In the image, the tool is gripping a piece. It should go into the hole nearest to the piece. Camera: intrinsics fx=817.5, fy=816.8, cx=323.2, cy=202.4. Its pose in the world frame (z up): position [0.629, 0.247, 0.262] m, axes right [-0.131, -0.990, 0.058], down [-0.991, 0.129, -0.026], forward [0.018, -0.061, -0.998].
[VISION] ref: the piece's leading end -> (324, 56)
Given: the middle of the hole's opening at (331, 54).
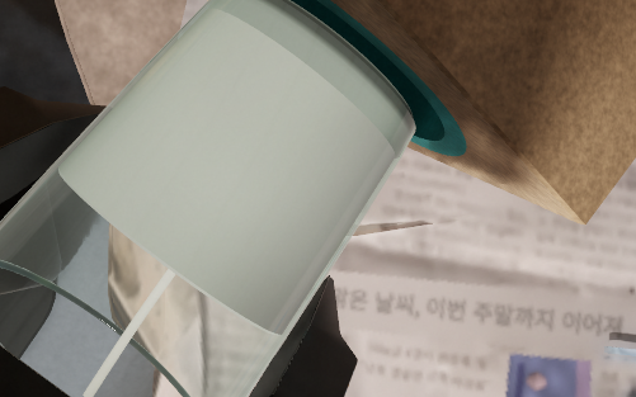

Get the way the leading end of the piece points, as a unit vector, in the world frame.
[0.71, -0.71, -0.01]

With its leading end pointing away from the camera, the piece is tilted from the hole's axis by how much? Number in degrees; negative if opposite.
0

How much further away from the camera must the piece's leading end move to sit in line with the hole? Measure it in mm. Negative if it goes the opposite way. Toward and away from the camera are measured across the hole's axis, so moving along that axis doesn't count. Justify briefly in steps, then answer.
Leading end at (324, 56), hole at (331, 54)
Gap along the axis ≈ 1.8 mm
Pushed straight in, it lands at (329, 49)
Its miss has a component of 2.4 px towards the camera
Scale that way ≈ 0.91 px/mm
Offset = 2.4 / 0.91 = 2.6 mm
Answer: +2.6

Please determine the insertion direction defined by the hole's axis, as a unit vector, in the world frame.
[0.71, -0.71, 0.00]
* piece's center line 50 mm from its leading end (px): (187, 232)
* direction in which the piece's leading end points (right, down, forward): [0.61, -0.79, 0.06]
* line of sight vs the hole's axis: 78°
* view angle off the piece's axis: 78°
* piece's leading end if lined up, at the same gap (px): (326, 60)
